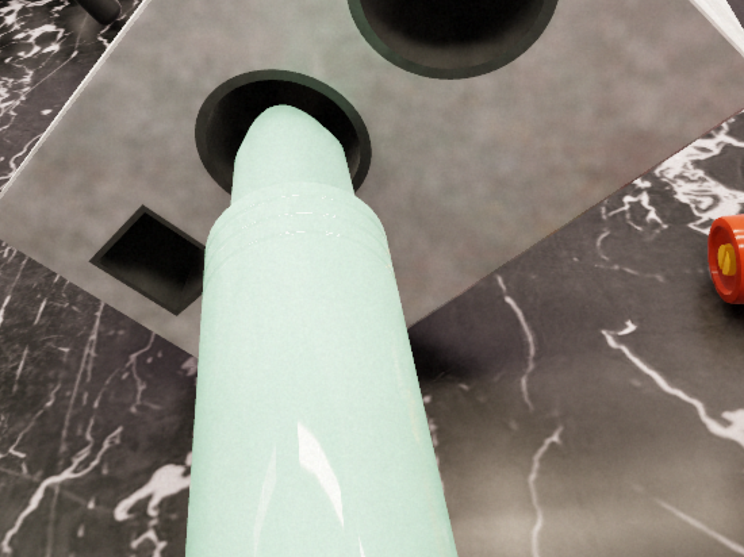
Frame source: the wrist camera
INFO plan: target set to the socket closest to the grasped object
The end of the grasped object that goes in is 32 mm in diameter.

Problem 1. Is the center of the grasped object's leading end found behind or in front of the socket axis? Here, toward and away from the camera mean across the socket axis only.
In front
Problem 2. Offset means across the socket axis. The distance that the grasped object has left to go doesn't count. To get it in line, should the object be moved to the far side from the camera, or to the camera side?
To the far side from the camera, 5.6 mm.
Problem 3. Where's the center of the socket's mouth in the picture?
(282, 147)
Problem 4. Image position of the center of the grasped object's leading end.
(287, 134)
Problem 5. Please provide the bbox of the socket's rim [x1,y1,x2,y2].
[205, 79, 360, 207]
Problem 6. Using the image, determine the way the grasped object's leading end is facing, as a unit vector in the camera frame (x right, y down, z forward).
[-0.09, -0.63, 0.77]
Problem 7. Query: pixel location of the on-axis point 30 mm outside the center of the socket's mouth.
(253, 239)
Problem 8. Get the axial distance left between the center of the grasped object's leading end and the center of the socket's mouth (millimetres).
2.5 mm
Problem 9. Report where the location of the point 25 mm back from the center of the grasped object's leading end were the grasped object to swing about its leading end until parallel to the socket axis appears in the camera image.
(264, 210)
